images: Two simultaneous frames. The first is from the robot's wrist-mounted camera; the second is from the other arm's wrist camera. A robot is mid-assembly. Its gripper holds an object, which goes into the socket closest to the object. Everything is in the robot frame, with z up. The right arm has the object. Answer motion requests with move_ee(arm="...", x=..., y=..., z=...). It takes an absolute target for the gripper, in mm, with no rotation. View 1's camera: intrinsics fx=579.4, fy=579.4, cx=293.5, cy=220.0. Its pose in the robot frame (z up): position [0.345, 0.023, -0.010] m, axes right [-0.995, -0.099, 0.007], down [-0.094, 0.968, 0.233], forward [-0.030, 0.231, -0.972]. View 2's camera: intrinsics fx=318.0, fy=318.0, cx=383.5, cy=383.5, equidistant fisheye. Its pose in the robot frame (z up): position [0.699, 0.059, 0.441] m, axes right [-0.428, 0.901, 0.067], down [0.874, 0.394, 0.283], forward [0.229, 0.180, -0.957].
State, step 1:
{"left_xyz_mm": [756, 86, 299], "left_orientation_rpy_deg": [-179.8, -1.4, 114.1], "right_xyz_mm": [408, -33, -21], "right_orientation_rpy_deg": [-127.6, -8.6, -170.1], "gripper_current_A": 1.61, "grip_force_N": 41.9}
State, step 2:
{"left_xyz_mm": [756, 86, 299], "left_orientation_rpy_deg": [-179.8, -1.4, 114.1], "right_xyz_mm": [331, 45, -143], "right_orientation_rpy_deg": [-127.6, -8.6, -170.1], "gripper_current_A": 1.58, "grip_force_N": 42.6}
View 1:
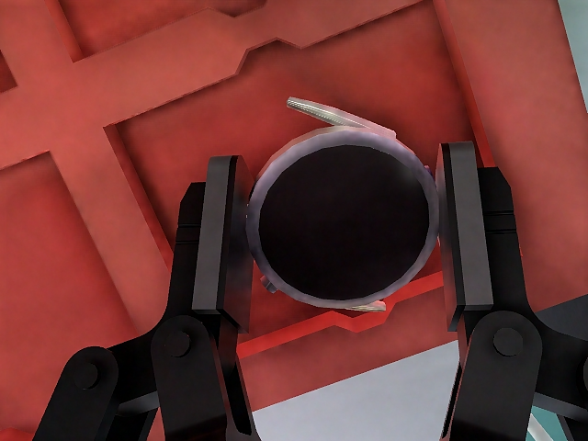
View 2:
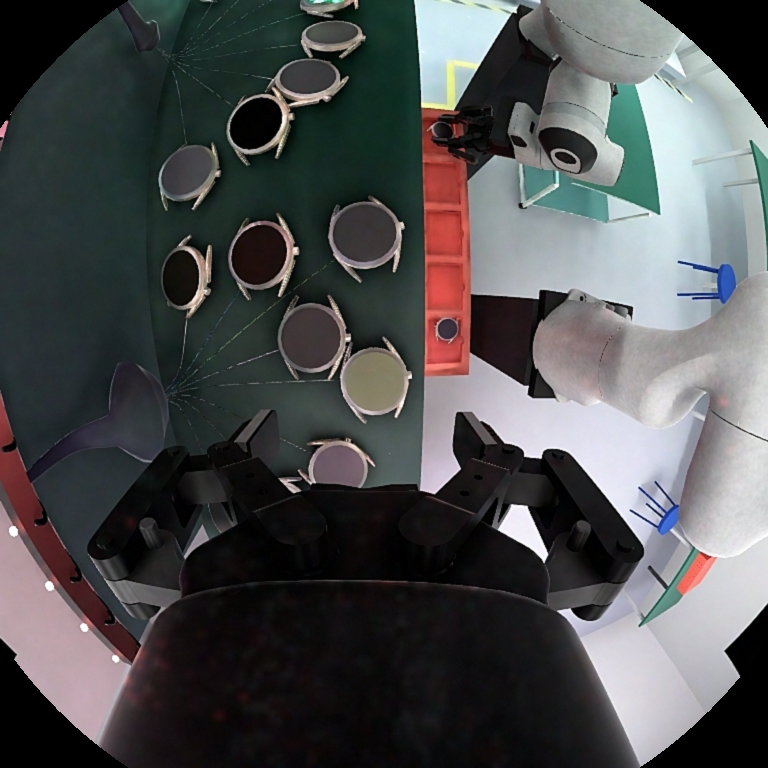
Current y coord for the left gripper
86
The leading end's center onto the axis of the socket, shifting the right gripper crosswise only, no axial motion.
move_ee(arm="right", x=336, y=43, z=-143)
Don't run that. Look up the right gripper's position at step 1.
[408, -33, -21]
